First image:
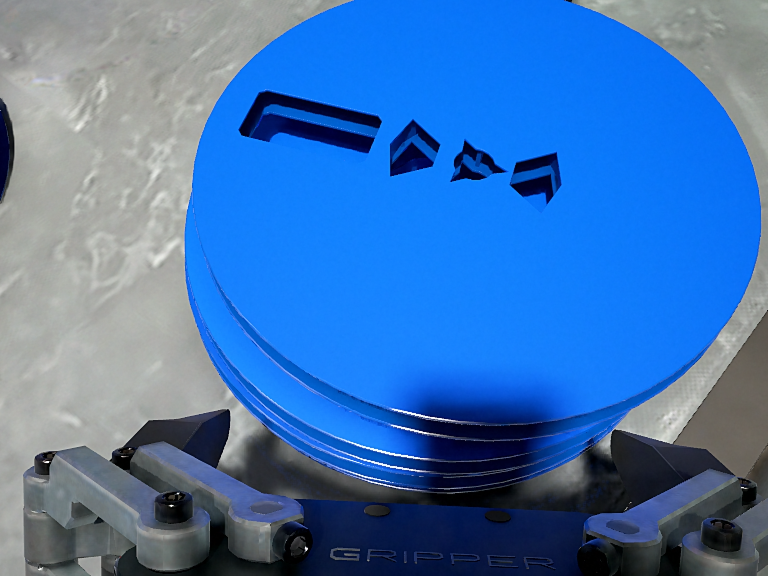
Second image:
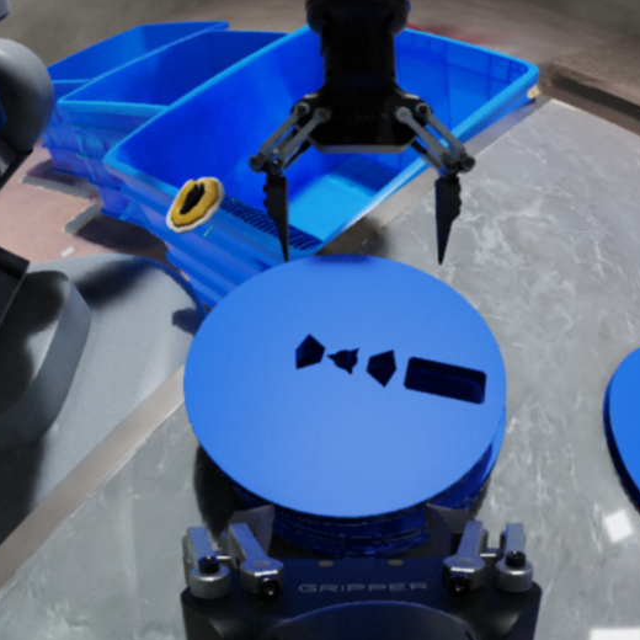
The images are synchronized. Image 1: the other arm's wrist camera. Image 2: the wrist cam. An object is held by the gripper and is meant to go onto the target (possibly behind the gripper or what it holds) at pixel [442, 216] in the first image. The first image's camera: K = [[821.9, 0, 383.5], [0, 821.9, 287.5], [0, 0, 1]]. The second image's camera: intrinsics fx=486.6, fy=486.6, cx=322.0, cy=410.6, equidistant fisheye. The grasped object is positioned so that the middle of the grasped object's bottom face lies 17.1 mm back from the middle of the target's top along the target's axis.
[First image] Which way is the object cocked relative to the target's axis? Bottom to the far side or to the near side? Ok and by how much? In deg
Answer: 1° to the near side
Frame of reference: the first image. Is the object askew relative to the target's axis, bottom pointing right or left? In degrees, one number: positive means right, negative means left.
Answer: 0
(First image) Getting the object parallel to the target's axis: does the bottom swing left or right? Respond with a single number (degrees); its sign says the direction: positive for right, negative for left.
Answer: 0
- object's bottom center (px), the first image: (470, 187)
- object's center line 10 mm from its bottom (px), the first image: (473, 167)
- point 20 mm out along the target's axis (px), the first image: (447, 179)
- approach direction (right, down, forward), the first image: [-0.02, 0.53, 0.85]
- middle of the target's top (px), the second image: (358, 390)
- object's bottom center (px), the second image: (345, 372)
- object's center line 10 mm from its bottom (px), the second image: (345, 361)
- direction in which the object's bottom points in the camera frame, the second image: [0.03, 0.53, 0.85]
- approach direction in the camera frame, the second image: [0.03, 0.54, 0.84]
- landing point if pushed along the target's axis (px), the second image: (344, 389)
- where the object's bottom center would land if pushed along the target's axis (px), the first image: (465, 218)
